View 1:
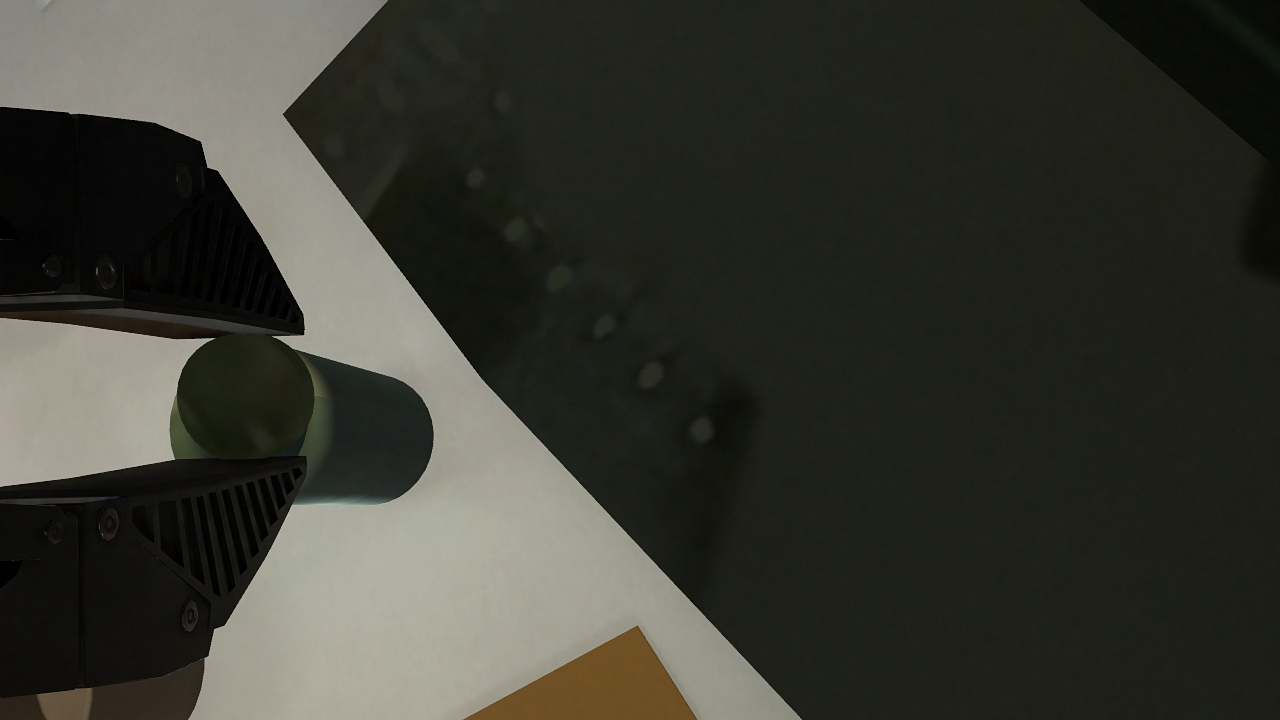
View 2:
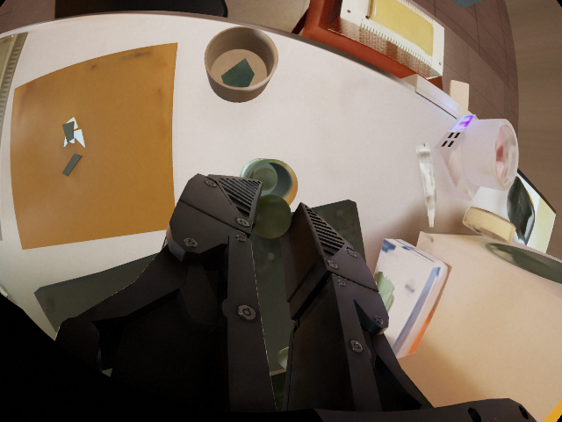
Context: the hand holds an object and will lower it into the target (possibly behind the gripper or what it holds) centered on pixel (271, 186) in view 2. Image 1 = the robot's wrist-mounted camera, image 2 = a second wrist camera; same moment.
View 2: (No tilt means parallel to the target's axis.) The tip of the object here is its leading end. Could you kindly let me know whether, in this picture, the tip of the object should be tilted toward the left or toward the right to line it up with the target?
The tip should be tilted toward the left.
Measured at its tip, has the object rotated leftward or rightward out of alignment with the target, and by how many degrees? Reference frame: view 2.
Rightward, 16°
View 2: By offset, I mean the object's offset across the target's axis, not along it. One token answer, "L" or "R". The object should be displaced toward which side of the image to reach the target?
R
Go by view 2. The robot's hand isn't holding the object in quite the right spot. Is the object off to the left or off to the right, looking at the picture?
It's off to the left.
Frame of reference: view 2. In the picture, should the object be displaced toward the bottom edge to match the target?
No
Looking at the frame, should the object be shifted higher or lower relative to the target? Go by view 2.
Higher
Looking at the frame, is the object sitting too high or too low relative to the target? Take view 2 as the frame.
Too low
